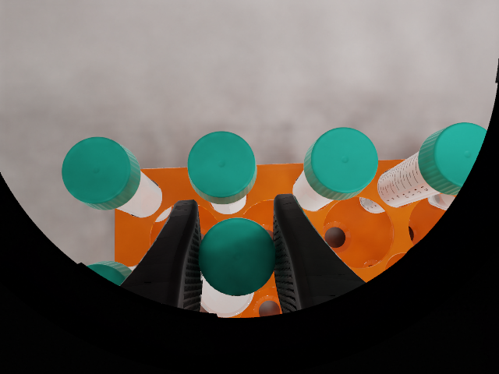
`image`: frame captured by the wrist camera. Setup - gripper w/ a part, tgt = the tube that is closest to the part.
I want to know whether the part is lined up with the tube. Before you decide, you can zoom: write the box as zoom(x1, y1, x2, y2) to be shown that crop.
zoom(120, 160, 320, 360)
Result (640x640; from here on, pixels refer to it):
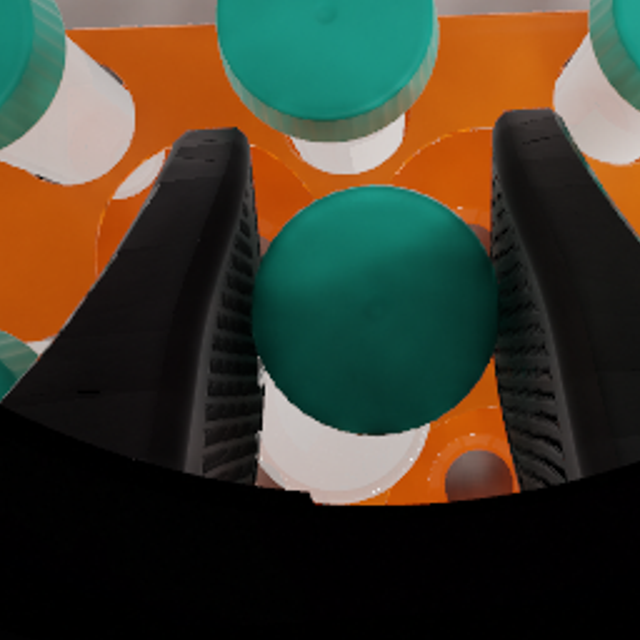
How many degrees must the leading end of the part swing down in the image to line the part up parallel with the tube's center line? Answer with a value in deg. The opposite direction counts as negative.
+1
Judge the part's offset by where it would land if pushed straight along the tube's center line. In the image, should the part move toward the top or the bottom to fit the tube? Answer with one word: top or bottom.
bottom
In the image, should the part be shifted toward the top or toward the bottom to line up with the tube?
Toward the bottom
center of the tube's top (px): [337, 407]
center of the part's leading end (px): [377, 308]
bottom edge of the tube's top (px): [336, 504]
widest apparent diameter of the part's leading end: 249 px
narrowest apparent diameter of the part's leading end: 245 px
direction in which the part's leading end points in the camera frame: [-0.01, 0.14, 0.99]
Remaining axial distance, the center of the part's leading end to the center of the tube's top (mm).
Can't tell exactly when looking along the axis: about 0 to 13 mm. A side view would settle it.
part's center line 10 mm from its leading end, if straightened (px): [376, 307]
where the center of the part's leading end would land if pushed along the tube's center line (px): [377, 308]
